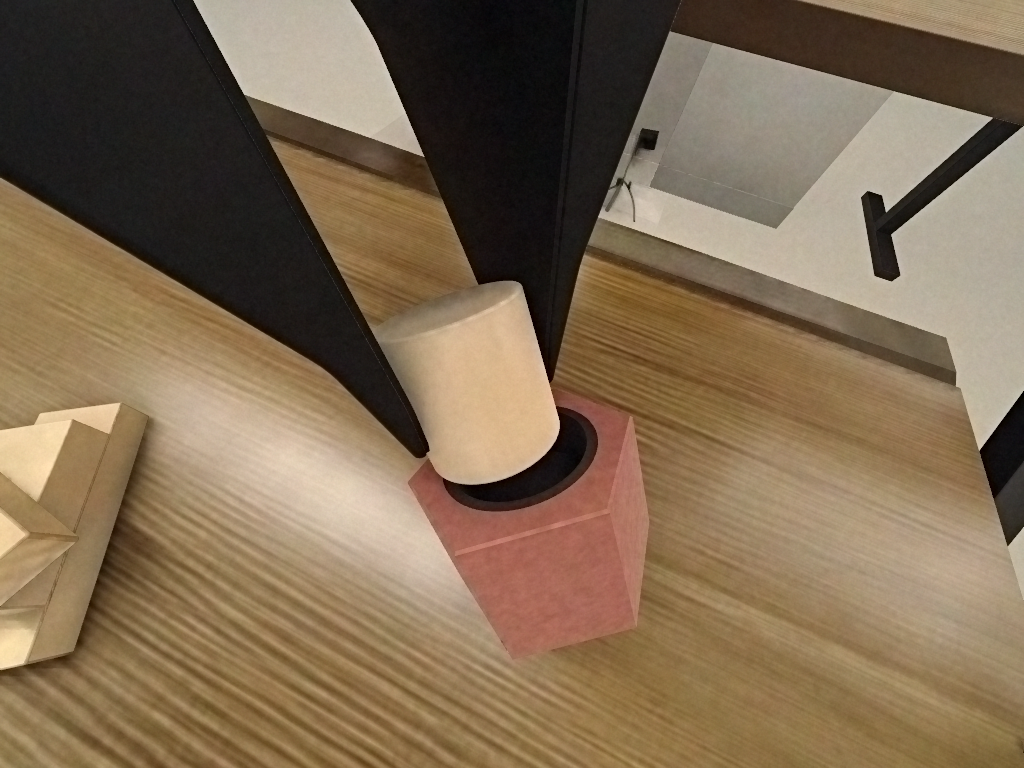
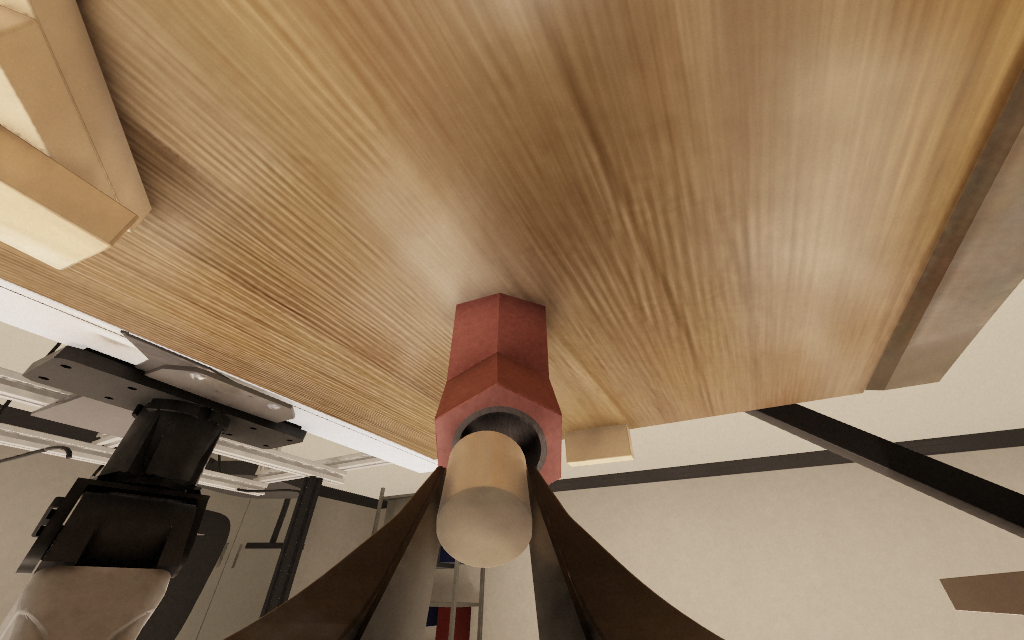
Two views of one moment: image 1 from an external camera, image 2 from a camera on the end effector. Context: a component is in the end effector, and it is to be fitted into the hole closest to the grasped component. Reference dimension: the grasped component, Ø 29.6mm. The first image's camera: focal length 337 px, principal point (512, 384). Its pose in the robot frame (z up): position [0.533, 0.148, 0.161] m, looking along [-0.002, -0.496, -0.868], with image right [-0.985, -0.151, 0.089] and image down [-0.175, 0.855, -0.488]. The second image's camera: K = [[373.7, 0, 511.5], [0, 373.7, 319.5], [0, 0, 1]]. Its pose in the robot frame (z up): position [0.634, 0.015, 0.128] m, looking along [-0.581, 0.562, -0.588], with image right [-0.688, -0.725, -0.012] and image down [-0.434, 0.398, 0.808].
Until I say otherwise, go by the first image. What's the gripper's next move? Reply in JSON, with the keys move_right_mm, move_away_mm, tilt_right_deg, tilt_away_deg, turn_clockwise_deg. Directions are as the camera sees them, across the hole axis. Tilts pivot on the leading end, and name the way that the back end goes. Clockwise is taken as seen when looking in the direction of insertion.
{"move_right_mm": 3.9, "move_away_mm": 3.0, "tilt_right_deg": 0, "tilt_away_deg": 1, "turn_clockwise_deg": 0}
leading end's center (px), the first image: (495, 437)
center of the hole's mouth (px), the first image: (517, 448)
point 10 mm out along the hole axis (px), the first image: (505, 414)
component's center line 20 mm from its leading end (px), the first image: (463, 357)
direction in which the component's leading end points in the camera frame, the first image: [0.29, 0.85, 0.44]
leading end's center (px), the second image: (487, 464)
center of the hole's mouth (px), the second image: (499, 450)
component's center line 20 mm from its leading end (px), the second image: (485, 503)
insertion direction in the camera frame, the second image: [-0.04, -0.24, 0.97]
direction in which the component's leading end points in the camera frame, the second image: [-0.03, -0.25, 0.97]
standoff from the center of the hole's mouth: 0.7 cm
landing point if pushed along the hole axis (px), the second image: (487, 453)
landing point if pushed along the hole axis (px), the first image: (504, 461)
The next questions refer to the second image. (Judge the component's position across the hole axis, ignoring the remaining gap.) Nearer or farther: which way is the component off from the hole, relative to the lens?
Farther
